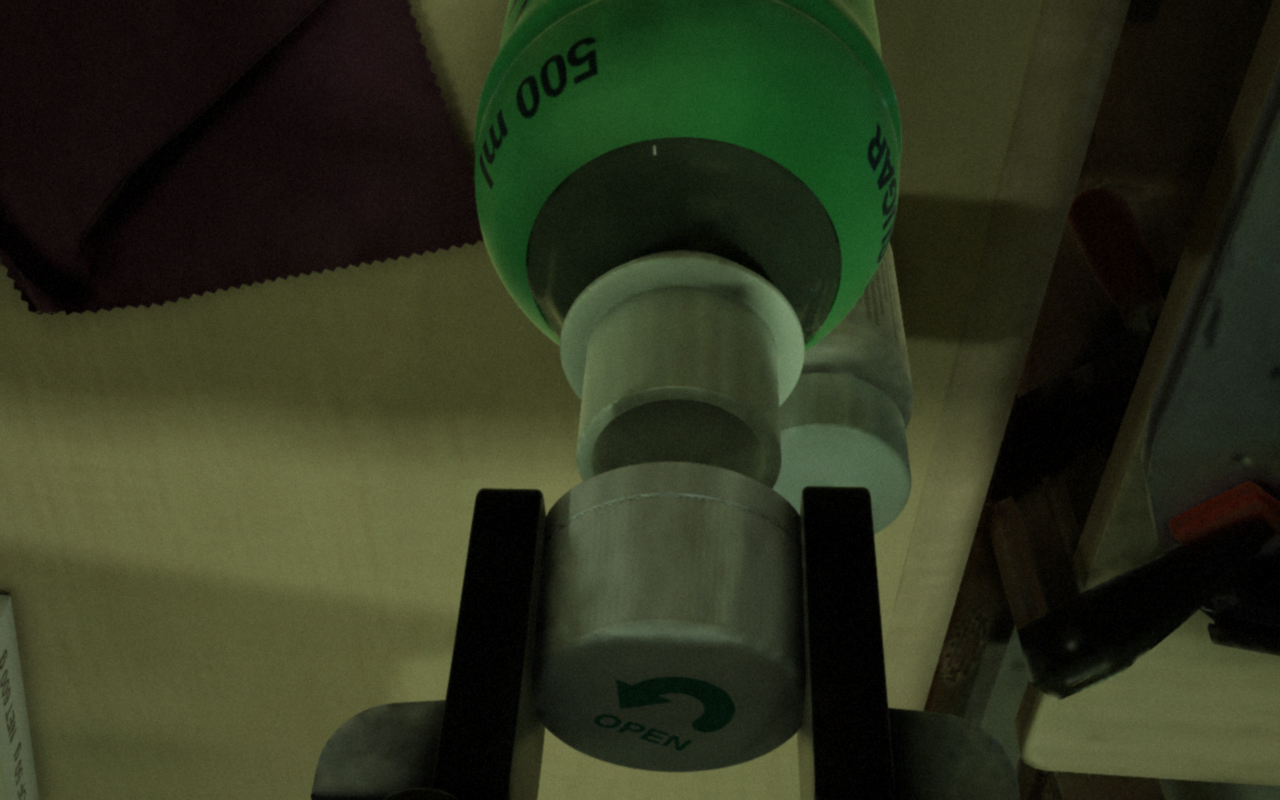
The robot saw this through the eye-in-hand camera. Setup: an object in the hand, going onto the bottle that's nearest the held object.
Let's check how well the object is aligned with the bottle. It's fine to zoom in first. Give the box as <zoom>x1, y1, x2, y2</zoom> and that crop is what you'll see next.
<zoom>440, 250, 950, 760</zoom>
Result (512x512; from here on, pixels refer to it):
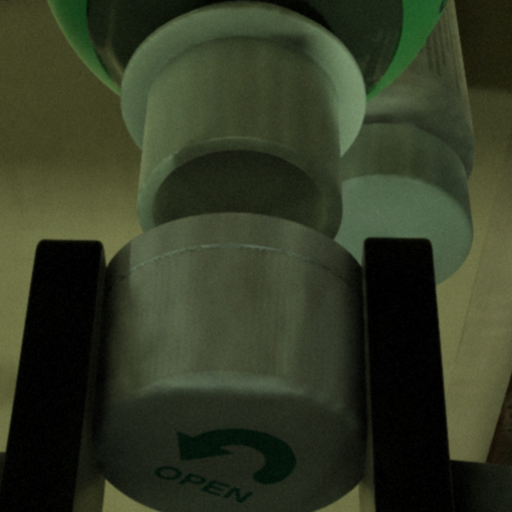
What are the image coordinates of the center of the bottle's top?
[239, 214]
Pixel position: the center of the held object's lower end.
[235, 298]
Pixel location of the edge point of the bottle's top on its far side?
[237, 283]
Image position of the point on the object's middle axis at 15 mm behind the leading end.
[231, 411]
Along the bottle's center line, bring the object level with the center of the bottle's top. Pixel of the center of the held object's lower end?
[238, 204]
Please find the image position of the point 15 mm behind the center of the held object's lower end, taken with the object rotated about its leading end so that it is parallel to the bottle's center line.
[231, 405]
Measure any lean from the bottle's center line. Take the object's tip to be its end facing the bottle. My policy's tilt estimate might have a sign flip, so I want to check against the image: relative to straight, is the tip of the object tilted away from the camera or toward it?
The tip is tilted toward the camera.
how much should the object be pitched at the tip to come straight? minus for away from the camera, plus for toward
-4°
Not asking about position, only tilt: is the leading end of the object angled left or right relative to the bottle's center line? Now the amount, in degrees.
0°
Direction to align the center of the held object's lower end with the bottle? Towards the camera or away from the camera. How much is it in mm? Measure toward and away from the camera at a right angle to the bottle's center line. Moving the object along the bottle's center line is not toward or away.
1.7 mm away
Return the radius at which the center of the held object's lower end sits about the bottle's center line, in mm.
1.7
